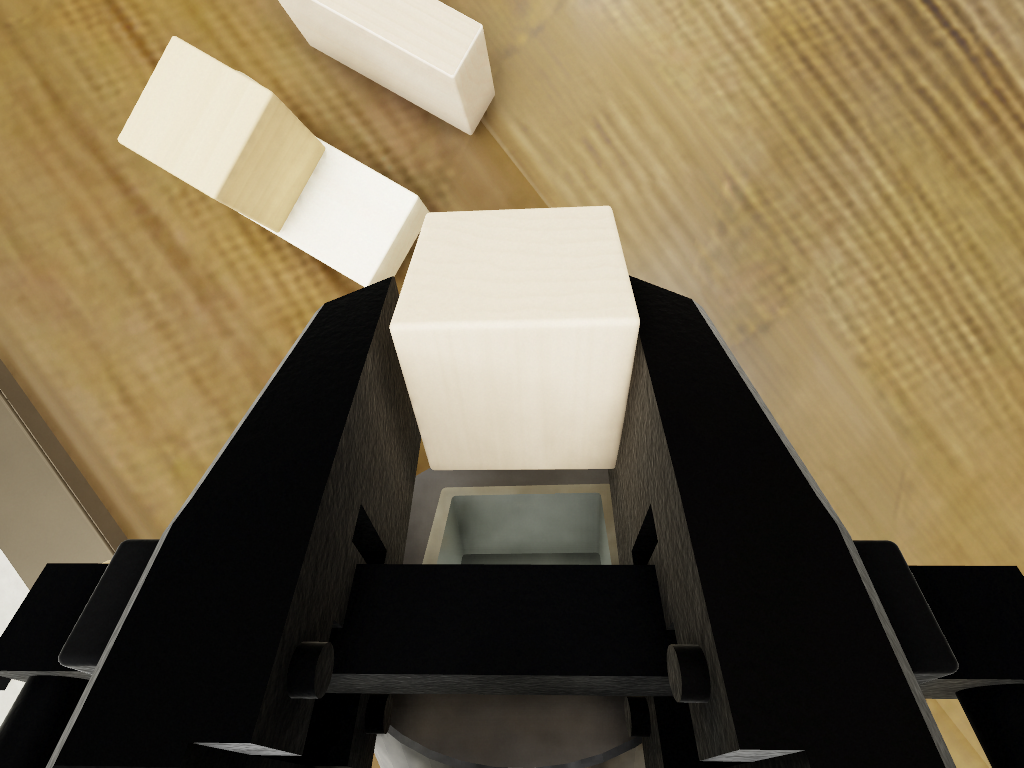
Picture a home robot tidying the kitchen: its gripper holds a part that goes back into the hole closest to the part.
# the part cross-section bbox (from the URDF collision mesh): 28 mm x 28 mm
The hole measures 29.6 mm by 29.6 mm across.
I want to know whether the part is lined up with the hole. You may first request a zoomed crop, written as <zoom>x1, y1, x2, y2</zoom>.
<zoom>220, 130, 830, 740</zoom>
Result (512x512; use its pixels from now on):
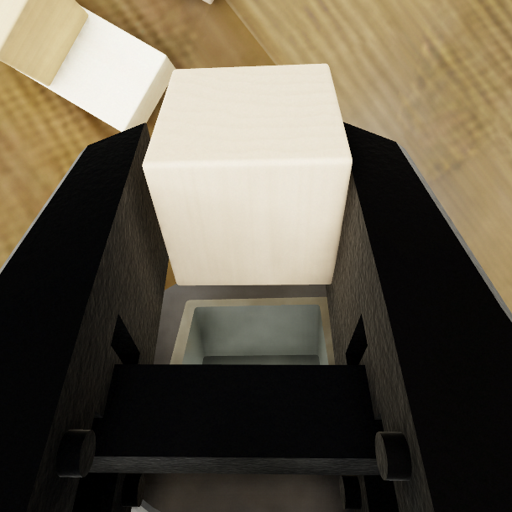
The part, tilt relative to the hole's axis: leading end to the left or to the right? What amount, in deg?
left, 1°
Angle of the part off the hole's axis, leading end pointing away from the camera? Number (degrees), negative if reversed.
16
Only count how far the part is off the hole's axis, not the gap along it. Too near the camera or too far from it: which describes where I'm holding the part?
Too far from it.
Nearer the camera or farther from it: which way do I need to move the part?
Nearer the camera.
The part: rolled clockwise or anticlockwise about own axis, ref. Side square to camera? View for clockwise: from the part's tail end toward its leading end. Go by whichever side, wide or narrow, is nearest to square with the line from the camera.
clockwise
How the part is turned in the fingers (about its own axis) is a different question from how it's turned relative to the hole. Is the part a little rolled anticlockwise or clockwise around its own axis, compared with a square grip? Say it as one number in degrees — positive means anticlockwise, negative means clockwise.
-1
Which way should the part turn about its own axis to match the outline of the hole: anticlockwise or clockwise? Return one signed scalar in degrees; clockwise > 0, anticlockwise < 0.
0
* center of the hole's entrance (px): (254, 354)
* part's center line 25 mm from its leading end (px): (248, 122)
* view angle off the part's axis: 43°
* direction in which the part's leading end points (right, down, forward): [0.05, 0.71, 0.71]
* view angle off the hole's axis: 42°
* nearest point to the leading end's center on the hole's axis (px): (245, 261)
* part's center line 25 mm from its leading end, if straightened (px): (245, 105)
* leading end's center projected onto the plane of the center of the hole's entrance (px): (261, 316)
